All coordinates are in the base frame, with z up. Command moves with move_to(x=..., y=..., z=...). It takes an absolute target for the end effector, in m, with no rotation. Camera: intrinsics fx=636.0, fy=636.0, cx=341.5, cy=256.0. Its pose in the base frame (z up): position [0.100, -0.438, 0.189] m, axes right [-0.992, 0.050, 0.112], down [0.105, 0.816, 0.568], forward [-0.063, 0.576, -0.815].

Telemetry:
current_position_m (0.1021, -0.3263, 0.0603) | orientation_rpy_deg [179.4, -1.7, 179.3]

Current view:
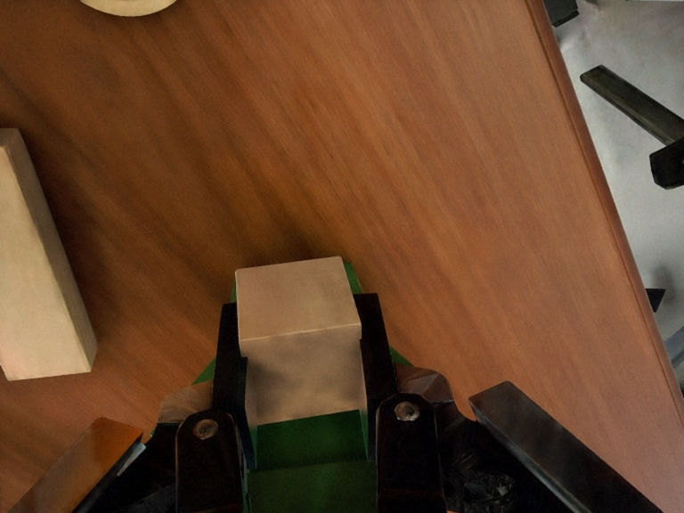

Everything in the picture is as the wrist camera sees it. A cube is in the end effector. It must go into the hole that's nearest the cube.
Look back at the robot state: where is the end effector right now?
(0.1021, -0.3263, 0.0603)

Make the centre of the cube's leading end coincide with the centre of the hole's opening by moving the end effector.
move_to(x=0.1029, y=-0.3159, z=0.0641)

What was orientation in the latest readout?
[179.4, -1.7, 179.3]
